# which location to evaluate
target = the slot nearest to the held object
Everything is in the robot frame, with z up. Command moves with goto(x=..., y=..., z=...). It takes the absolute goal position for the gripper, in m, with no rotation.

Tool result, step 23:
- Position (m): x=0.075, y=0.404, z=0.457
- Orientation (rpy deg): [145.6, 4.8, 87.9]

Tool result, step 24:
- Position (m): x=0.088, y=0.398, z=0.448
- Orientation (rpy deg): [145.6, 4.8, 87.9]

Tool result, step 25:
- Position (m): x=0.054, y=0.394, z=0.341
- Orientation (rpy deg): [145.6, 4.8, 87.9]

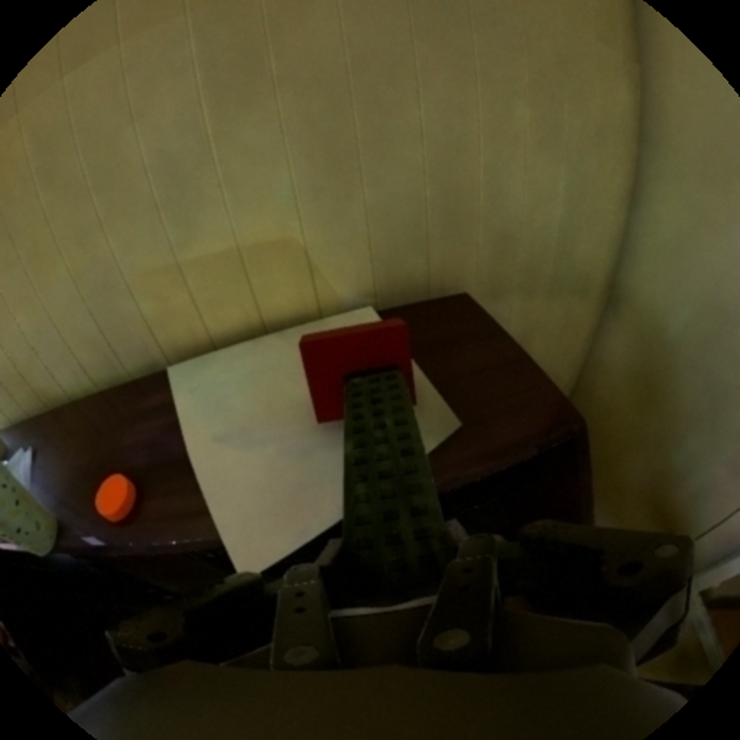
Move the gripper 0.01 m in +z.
goto(x=0.054, y=0.394, z=0.351)

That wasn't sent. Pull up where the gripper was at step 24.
x=0.088, y=0.398, z=0.448
